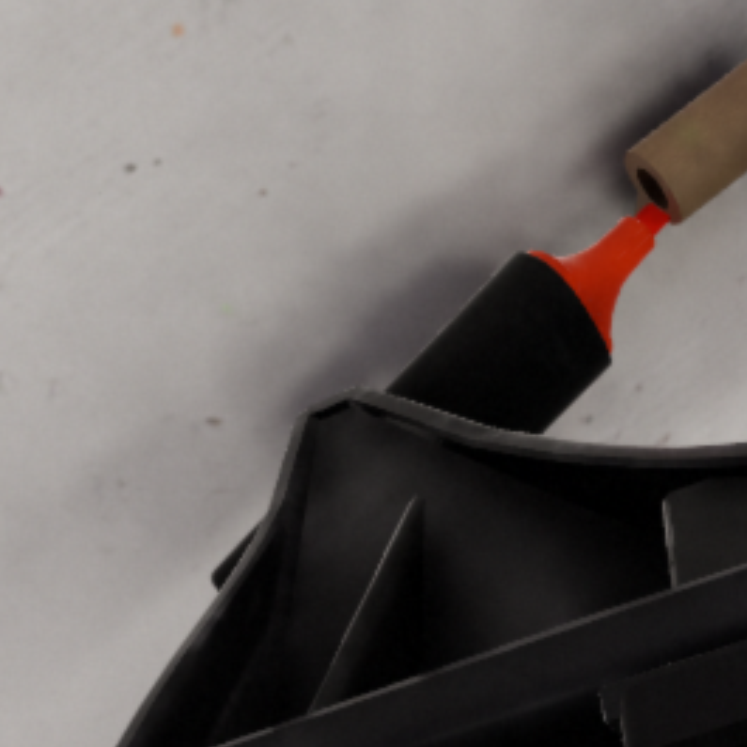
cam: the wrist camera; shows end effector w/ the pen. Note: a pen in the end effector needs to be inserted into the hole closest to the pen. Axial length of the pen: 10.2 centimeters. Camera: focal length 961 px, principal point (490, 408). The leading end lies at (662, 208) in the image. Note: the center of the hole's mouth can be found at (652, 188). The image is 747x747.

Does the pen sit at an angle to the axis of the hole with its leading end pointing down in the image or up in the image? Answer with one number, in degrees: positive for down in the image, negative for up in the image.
-7
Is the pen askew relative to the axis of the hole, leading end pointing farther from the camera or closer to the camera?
farther
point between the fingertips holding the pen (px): (435, 450)
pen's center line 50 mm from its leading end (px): (477, 399)
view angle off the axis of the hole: 72°
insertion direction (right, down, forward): [0.79, -0.61, 0.04]
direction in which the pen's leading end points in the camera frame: [0.67, -0.70, 0.23]
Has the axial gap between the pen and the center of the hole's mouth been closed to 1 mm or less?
yes
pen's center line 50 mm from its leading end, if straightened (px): (446, 375)
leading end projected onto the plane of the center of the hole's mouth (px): (665, 206)
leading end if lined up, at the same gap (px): (649, 191)
